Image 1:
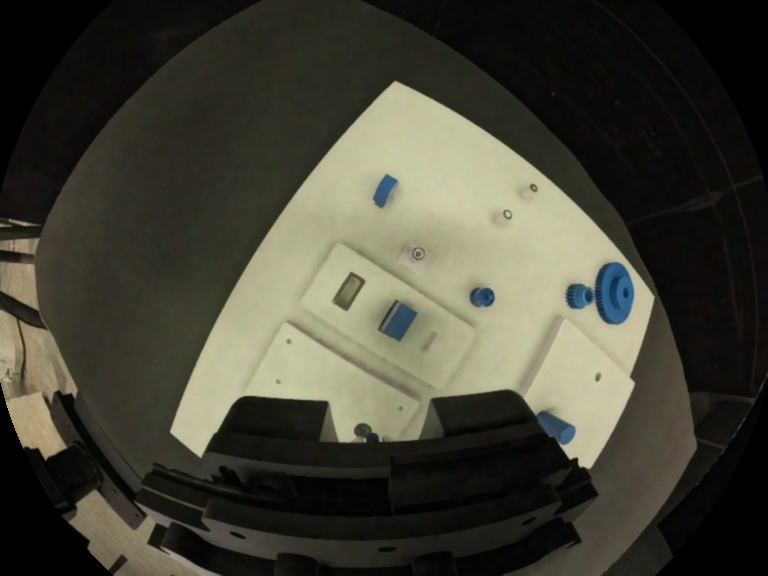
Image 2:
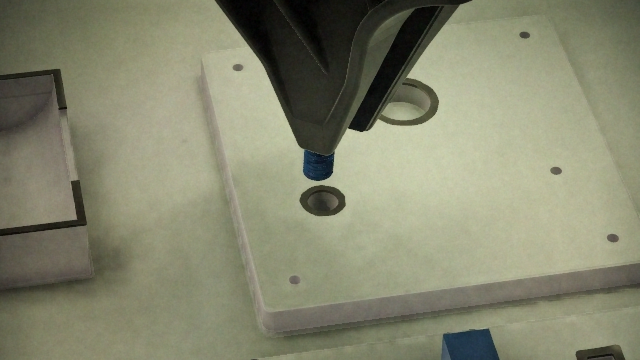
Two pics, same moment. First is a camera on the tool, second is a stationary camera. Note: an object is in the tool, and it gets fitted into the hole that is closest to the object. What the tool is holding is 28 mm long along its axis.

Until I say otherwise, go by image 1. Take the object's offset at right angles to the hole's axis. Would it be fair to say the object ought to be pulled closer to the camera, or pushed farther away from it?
pushed
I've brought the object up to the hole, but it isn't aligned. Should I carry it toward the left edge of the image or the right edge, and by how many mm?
The left edge, 6.2 mm
